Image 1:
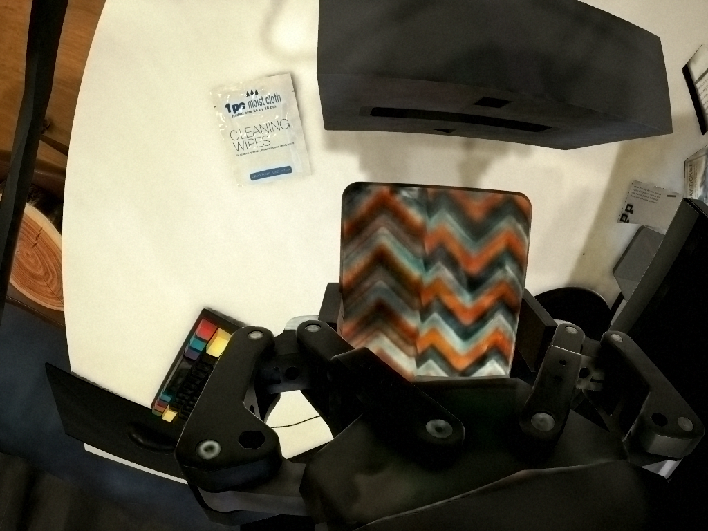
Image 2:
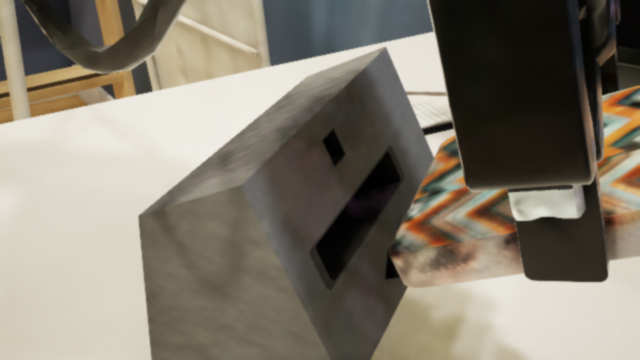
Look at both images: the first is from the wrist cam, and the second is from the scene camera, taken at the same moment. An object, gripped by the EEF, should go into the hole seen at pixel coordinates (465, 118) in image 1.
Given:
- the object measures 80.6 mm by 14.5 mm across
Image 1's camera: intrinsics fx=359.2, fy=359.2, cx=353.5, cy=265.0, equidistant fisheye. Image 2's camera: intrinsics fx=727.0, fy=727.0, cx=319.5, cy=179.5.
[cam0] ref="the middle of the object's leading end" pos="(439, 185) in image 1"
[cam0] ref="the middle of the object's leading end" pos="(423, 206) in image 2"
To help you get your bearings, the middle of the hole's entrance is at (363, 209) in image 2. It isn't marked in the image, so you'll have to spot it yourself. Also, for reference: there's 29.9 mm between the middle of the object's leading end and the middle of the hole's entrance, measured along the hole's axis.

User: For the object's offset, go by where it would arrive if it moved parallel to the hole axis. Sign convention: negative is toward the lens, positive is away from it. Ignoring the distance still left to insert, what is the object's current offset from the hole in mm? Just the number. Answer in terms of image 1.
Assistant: -3.9
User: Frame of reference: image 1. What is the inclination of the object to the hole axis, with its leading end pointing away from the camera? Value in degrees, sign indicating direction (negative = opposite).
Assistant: -1
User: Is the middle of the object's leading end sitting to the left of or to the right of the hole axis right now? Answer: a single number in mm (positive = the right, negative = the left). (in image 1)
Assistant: -10.9
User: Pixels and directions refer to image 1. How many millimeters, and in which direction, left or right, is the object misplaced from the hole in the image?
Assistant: 10.9 mm, left
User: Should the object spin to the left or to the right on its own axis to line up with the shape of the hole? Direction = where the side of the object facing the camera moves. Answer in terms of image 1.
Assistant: Right
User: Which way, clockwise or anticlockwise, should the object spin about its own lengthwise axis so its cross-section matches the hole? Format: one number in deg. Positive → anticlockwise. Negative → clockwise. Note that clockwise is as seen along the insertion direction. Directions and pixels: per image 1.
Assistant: -5
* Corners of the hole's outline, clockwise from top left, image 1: (373, 107), (553, 127), (536, 132), (369, 116)
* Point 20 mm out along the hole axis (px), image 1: (466, 164)
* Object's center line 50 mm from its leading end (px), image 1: (432, 302)
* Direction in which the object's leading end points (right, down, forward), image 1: [0.03, -0.98, -0.19]
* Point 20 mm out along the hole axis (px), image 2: (408, 198)
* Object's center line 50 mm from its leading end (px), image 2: (562, 177)
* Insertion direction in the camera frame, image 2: [-0.82, 0.23, 0.52]
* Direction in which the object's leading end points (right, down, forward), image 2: [-0.82, 0.21, 0.53]
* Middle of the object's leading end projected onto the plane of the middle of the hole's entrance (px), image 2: (353, 223)
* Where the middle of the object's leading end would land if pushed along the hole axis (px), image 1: (440, 116)
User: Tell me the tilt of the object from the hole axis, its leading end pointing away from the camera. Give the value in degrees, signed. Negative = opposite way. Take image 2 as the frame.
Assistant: 1
